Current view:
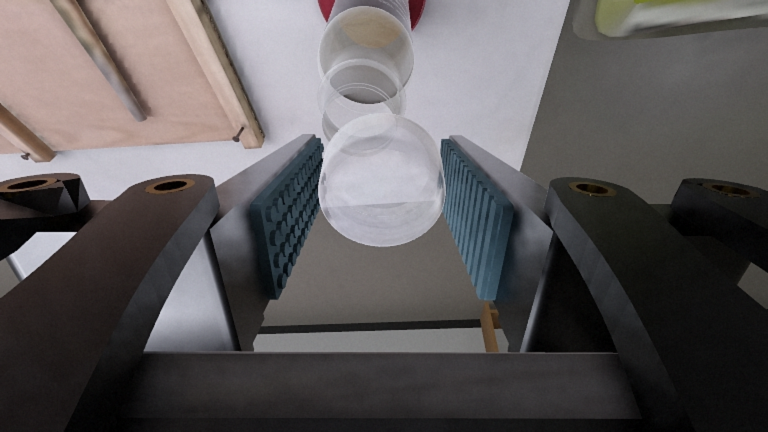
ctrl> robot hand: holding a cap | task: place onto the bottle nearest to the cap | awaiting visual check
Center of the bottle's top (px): (359, 124)
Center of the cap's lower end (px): (382, 170)
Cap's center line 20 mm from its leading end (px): (381, 200)
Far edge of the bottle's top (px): (358, 154)
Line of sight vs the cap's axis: 28 deg
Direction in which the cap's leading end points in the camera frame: [0.01, -0.59, 0.80]
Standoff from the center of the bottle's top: 33 mm
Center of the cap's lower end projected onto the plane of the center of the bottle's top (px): (384, 118)
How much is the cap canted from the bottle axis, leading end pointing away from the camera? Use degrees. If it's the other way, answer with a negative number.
14
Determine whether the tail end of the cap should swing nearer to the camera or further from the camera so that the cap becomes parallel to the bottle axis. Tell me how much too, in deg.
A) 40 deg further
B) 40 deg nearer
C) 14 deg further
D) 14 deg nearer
C
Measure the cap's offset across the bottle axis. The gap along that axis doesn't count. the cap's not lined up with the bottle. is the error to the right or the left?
to the right
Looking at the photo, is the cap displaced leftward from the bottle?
No
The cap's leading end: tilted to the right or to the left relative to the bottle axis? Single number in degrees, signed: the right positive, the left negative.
1
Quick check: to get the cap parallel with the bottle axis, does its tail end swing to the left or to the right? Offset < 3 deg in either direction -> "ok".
ok
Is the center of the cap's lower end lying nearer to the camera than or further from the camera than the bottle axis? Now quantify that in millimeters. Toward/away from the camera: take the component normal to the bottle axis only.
Nearer, 4 mm
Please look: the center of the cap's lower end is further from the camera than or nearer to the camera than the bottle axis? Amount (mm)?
Nearer, 4 mm
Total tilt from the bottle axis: 14 deg
